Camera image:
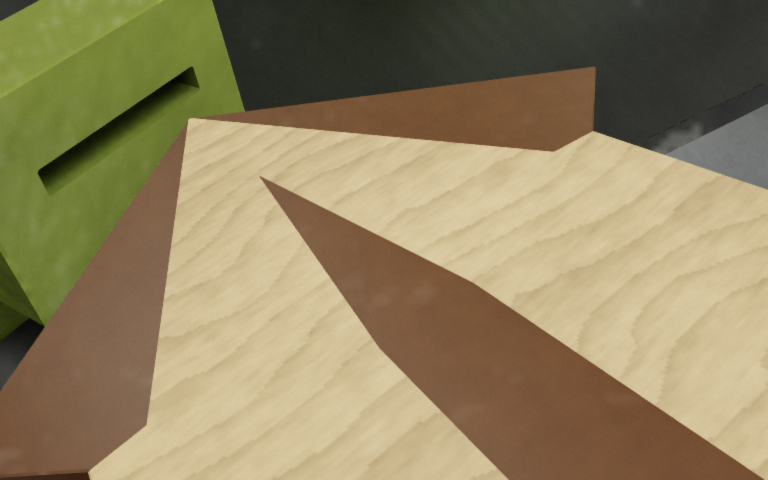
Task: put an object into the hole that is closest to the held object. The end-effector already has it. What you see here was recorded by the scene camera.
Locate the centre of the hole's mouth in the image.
[125, 127]

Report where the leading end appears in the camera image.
[192, 128]

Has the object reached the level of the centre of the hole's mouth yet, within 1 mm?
no

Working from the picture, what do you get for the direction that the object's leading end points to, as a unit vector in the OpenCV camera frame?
[-0.63, -0.49, 0.60]

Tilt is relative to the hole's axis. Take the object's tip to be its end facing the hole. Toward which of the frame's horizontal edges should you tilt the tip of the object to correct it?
Toward the bottom edge

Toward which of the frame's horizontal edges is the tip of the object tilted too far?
Toward the top edge

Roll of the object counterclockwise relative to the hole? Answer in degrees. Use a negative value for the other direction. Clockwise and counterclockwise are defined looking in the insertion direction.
+1

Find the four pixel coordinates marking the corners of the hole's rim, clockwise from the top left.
[36, 171], [192, 65], [200, 90], [49, 196]

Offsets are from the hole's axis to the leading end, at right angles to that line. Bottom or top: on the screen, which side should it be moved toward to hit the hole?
bottom

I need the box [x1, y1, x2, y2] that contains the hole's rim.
[36, 65, 200, 196]

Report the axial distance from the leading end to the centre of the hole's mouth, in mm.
28 mm

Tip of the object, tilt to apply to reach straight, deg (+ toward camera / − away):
8°

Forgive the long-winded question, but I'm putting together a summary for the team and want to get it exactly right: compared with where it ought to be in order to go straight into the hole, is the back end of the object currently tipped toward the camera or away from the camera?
Toward

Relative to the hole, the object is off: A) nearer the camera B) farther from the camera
A

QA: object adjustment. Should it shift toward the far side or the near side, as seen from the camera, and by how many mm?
Far side, 8 mm

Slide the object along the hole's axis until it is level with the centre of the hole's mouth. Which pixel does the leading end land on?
[101, 99]
